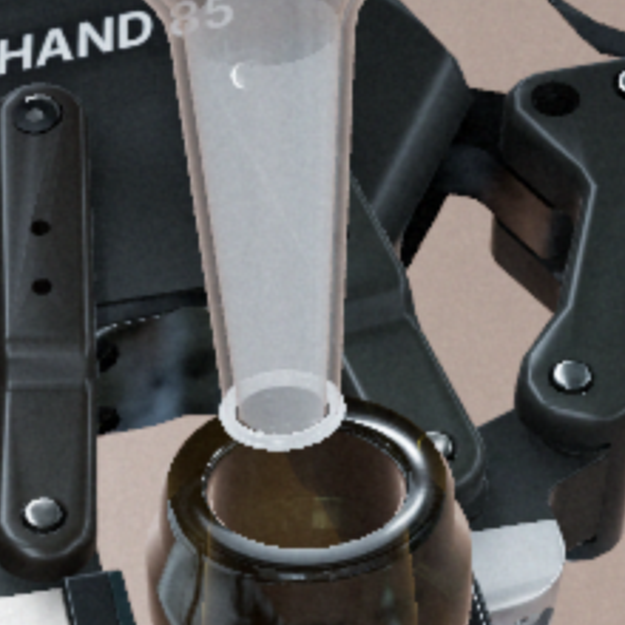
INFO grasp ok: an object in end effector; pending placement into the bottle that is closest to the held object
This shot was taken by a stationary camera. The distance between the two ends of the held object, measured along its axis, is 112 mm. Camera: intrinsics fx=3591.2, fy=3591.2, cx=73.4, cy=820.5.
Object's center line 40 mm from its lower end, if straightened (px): (274, 67)
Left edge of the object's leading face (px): (219, 420)
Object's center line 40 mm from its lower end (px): (263, 53)

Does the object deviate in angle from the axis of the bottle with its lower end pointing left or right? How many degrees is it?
Right, 1.5°
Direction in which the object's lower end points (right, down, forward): [0.08, 0.75, 0.66]
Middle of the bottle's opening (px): (305, 480)
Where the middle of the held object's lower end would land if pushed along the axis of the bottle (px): (284, 479)
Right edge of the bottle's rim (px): (407, 477)
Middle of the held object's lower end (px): (282, 417)
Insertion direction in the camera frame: [0.06, 0.71, 0.70]

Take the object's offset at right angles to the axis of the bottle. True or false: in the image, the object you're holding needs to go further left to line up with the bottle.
False

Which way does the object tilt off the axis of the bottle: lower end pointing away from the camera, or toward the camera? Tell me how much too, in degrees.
Toward, 3.6°

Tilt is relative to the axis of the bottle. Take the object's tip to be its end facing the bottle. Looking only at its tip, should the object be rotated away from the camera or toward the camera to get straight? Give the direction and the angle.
Away from the camera, 3.6°
